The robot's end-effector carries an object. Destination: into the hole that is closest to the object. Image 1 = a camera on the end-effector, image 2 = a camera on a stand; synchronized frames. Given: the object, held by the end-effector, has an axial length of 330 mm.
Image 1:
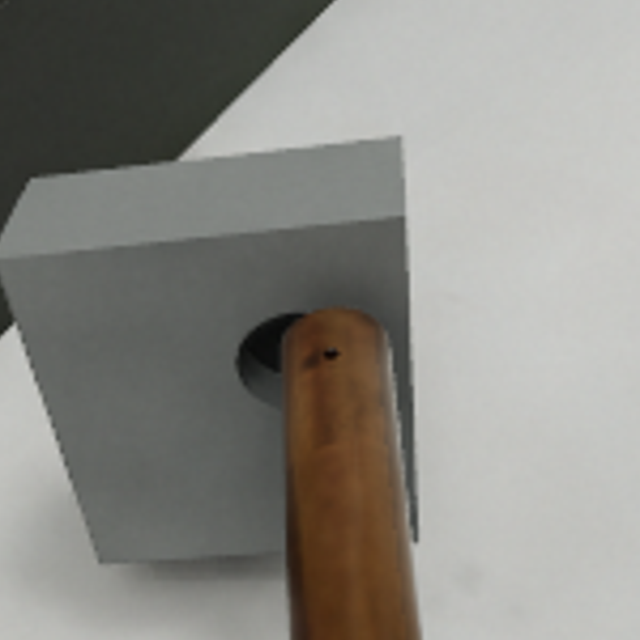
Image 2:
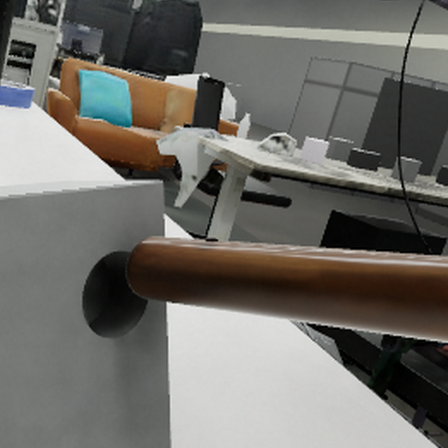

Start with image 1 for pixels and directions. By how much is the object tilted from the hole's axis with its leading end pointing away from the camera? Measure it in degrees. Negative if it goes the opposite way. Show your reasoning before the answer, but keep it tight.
Leading end at (334, 339)
50 mm back along its center line: (348, 549)
If it were straight, that would be at (325, 550)
The difference has a component of 2.2 px nearer to the camera
At about 6.35 px/mm, that's 2.2 / 6.35 = 0.3 mm
Its back end leans asin(0.3 / 50) = 0° that way
Answer: 0
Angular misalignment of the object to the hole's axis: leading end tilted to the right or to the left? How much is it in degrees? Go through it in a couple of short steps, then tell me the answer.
Leading end at (334, 339)
50 mm back along its center line: (348, 549)
If it were straight, that would be at (325, 550)
The difference has a component of 23.2 px to the right
At about 8.21 px/mm, that's 23.2 / 8.21 = 2.8 mm
Its back end leans asin(2.8 / 50) = 3° that way, so its leading end points to the left
Answer: 3° left
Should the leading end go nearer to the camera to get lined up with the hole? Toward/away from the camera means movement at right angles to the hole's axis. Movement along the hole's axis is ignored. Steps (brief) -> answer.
Image 1: leading end at (334, 339), hole at (303, 364)
Image 2: leading end at (142, 266), hole at (117, 294)
Let g be the gap along the axis, d the offset away from image 1's camera, and s the offset to the right in image 1
s ≈ 4.6 mm
In image 1 it looks -4.0 mm out along the axis: 0.5 g + 0.86 d - 0.02 s = -4.0
In image 2 it looks 4.2 mm out along the axis: 0.79 g + 0.08 d + 0.61 s = 4.2
Solving: g = 2.4 mm, d = -5.9 mm
Answer: No
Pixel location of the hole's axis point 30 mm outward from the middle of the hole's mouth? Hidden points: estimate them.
(294, 477)
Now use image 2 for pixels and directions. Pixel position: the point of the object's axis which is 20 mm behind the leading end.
(235, 276)
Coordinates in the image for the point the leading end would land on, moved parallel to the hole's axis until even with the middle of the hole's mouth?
(133, 265)
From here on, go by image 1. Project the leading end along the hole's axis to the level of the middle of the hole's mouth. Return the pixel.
(334, 331)
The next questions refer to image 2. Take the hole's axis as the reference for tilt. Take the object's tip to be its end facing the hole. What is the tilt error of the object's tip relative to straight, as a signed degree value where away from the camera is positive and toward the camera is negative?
-3°
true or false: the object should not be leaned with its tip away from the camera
false
